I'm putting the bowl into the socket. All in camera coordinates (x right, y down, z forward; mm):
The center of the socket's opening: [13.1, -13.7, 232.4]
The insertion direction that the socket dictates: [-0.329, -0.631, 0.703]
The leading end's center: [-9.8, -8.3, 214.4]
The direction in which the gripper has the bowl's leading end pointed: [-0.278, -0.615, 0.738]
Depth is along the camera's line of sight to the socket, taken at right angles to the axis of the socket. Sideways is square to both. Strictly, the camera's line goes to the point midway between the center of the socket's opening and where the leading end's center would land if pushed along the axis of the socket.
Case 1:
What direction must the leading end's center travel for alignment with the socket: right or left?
right
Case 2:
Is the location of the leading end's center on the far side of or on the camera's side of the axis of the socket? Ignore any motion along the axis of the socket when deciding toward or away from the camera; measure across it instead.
camera's side
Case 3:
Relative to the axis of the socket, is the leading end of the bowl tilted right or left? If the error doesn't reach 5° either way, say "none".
none
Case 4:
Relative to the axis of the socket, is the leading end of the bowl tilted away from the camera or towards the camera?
away
